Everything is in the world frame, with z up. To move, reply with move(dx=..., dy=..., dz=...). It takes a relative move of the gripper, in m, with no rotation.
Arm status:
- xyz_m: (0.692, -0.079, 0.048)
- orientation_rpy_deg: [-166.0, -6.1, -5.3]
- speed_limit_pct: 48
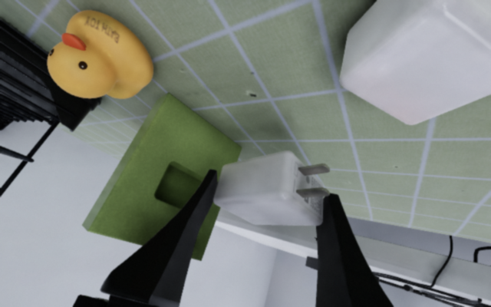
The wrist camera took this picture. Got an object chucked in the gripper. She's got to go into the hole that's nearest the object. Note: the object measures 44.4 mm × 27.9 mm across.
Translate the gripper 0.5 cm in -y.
move(dx=0.000, dy=-0.005, dz=0.000)
